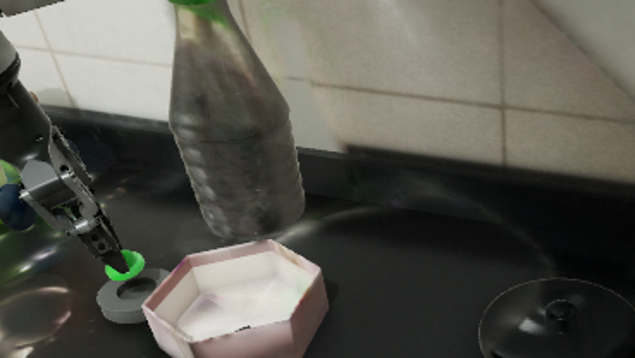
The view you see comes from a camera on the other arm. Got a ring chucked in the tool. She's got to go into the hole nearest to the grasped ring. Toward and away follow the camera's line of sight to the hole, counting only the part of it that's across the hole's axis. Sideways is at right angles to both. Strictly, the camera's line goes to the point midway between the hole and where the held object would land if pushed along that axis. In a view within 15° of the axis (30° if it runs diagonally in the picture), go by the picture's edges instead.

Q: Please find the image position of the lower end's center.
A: (127, 268)
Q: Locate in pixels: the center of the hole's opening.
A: (136, 288)
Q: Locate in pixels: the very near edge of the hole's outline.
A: (140, 297)
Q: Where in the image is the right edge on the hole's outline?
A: (156, 282)
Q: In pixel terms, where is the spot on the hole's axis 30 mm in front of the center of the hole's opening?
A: (125, 262)
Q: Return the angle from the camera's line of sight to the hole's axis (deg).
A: 58°
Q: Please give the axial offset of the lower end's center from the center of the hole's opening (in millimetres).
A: 23 mm
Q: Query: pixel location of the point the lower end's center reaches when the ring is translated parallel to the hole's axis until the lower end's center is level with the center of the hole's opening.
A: (135, 288)
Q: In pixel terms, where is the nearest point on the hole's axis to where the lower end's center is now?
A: (128, 268)
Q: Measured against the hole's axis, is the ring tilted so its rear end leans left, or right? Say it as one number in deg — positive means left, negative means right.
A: 9
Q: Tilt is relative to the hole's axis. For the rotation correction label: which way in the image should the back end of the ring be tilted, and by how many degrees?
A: Right, 9°
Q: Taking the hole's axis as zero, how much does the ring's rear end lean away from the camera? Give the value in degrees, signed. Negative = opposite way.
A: -4
